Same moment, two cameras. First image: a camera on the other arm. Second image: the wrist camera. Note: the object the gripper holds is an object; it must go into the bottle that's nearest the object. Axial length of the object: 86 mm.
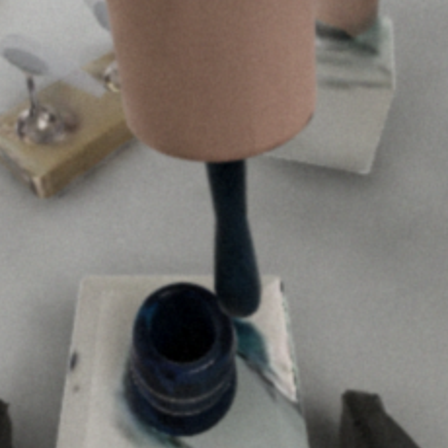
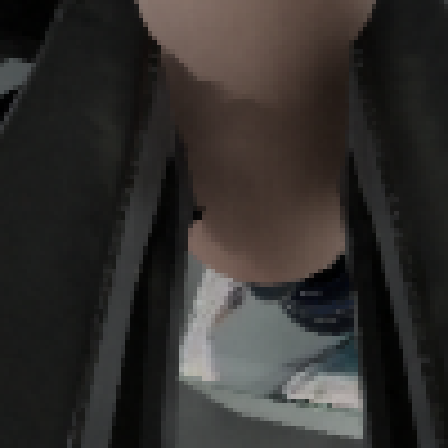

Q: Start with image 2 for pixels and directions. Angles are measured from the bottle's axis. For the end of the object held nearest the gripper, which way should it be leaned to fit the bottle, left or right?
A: left
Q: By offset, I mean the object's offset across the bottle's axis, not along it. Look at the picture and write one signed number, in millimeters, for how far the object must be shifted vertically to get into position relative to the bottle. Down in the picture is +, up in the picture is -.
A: -5.3 mm
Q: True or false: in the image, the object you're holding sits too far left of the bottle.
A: True
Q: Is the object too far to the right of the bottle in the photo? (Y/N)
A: N
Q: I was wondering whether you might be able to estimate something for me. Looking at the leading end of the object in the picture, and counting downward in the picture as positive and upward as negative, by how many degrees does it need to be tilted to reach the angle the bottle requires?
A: -4°
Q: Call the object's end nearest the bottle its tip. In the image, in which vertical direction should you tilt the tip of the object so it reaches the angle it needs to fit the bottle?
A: Up
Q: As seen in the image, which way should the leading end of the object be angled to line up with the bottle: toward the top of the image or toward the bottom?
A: top
